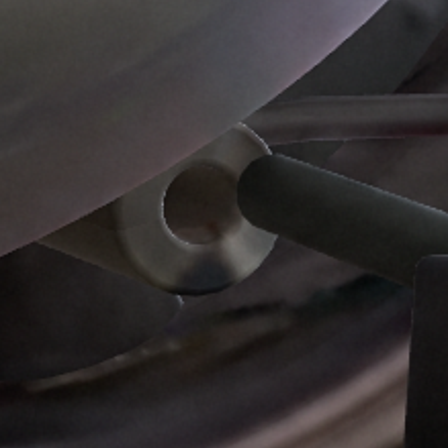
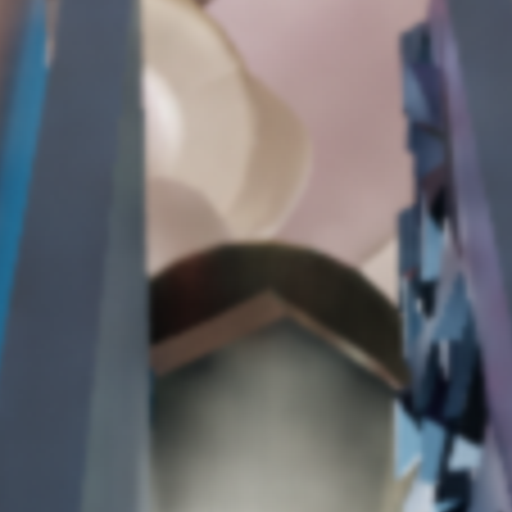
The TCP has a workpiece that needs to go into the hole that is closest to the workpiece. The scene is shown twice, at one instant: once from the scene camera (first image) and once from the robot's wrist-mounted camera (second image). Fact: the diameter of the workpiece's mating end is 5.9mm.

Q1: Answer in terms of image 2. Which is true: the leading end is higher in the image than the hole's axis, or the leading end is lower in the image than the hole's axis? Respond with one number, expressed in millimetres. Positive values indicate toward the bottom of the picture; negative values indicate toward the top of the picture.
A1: 2.9
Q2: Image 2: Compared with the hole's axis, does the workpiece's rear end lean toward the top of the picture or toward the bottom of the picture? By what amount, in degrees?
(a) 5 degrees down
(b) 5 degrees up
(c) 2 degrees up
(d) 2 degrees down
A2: c
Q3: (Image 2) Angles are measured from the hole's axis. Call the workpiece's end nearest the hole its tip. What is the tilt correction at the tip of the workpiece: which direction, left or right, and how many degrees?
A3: Left, 2°
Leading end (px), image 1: [266, 189]
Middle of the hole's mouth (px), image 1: [203, 206]
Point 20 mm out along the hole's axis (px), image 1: [331, 247]
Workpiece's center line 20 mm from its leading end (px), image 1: [413, 245]
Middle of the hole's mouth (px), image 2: [102, 132]
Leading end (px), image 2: [156, 240]
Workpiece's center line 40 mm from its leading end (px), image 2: [275, 458]
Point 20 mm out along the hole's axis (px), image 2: [158, 219]
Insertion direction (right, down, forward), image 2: [-0.12, -0.25, 0.96]
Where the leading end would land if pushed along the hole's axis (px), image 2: [125, 190]
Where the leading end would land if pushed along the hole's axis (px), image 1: [197, 169]
